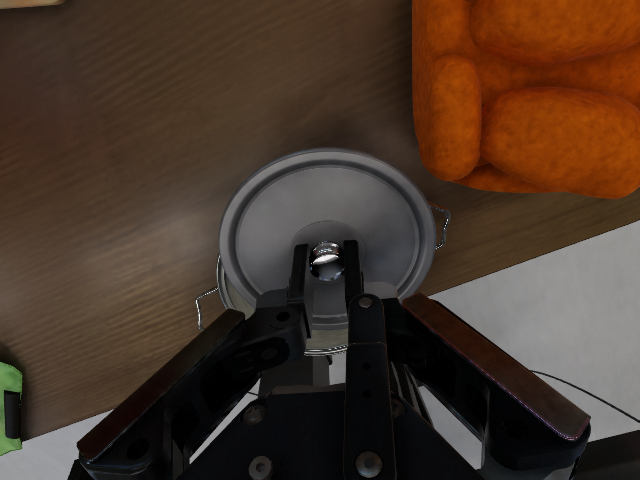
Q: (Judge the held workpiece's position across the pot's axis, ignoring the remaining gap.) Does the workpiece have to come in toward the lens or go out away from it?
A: out
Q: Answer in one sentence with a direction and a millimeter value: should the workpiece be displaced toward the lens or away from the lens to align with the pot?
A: It should be displaced 25.7 mm away from the lens.
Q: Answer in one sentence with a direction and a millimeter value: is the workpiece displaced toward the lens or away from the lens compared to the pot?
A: It is displaced 25.7 mm toward the lens.
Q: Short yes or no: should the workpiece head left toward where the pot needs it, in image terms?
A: Yes
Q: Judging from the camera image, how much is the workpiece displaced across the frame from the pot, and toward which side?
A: 6.2 mm toward the right
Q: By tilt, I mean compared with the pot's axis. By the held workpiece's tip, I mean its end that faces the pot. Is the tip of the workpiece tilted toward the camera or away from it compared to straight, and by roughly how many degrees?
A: Toward the camera, 5°
